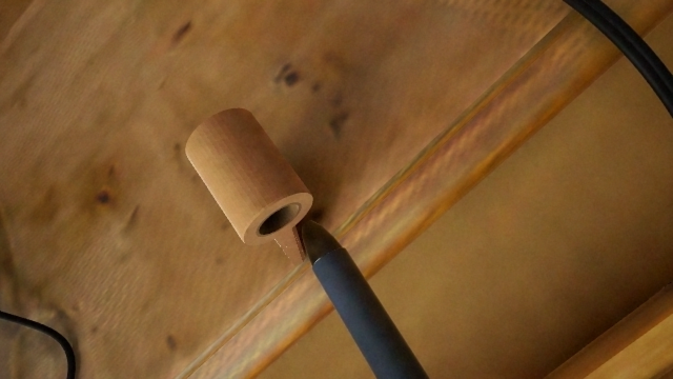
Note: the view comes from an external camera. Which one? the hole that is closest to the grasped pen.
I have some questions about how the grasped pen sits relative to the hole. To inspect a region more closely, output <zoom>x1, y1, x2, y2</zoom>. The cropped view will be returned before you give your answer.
<zoom>220, 140, 420, 340</zoom>
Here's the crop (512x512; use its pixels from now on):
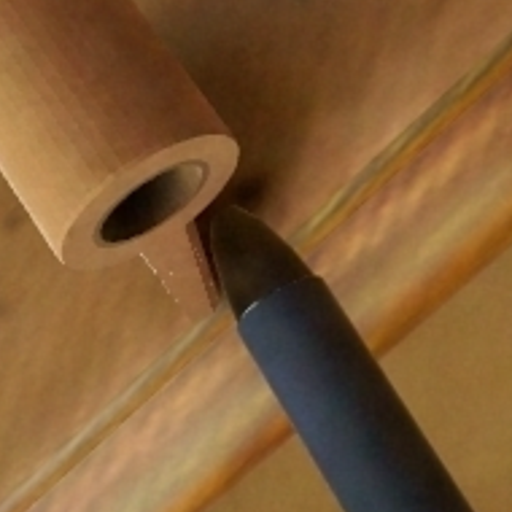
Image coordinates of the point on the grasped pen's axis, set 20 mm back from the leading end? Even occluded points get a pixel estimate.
(317, 366)
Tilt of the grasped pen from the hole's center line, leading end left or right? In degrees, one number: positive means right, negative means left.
4
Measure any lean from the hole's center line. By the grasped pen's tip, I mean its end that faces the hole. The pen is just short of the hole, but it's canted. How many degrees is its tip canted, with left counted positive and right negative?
-4°
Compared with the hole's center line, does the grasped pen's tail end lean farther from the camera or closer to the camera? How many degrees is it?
9° closer
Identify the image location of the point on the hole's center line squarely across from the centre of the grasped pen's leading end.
(164, 222)
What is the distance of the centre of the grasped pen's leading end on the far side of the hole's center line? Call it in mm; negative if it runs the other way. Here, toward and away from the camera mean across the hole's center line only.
7.7
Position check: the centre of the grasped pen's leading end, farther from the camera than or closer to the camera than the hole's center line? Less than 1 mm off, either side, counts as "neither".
Farther
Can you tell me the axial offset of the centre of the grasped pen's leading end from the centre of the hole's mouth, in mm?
2.4
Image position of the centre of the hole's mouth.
(152, 204)
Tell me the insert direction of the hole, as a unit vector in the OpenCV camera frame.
[-0.57, -0.74, 0.36]
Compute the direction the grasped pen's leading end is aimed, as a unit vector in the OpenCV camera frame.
[-0.49, -0.71, 0.51]
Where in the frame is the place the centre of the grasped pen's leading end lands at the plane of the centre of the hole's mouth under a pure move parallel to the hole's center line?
(211, 196)
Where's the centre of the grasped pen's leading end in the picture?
(223, 213)
